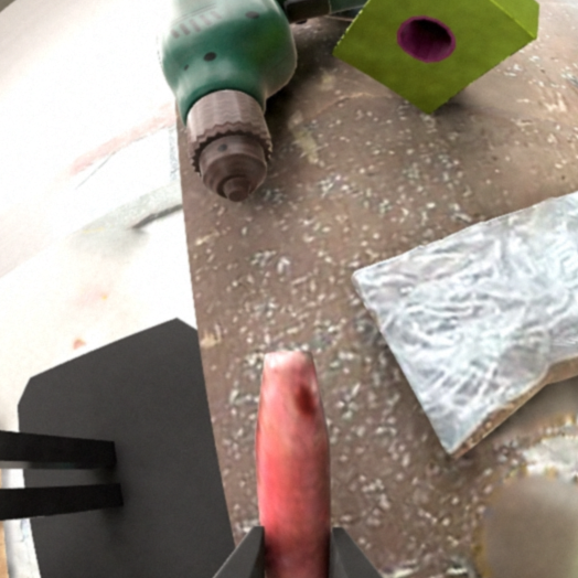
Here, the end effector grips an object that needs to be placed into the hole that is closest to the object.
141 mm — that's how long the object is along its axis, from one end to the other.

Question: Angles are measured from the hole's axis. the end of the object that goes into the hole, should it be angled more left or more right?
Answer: right
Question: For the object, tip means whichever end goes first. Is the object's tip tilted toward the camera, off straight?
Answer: Yes.
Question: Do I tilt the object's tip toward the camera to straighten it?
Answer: No.
